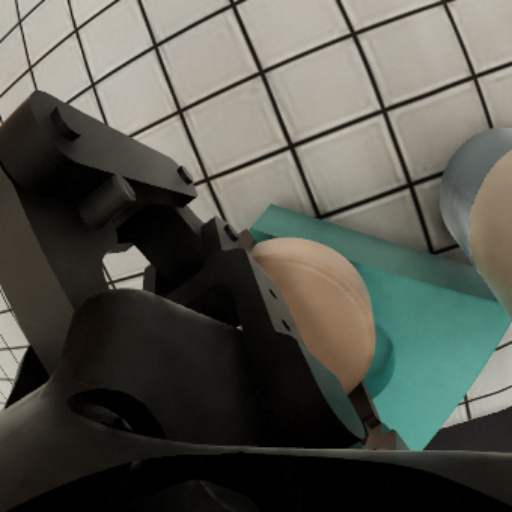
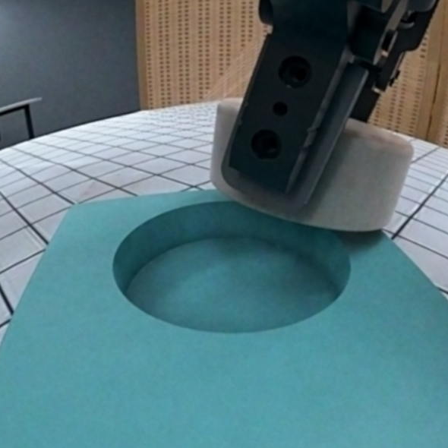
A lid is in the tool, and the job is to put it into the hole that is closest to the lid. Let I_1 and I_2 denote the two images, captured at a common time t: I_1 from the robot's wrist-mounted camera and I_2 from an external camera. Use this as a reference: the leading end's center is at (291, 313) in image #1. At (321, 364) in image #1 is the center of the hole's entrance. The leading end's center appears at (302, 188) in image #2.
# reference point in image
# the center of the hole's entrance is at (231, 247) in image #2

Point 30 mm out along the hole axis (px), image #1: (314, 410)
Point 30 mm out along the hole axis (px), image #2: (232, 142)
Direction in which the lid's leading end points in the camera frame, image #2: [-0.13, 0.78, 0.61]
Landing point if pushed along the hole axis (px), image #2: (299, 211)
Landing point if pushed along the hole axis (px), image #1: (294, 302)
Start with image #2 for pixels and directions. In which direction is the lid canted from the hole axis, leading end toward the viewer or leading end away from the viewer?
Toward
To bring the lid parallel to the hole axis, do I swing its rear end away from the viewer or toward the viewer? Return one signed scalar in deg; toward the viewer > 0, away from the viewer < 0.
3
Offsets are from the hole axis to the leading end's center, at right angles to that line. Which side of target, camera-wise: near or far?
Far.
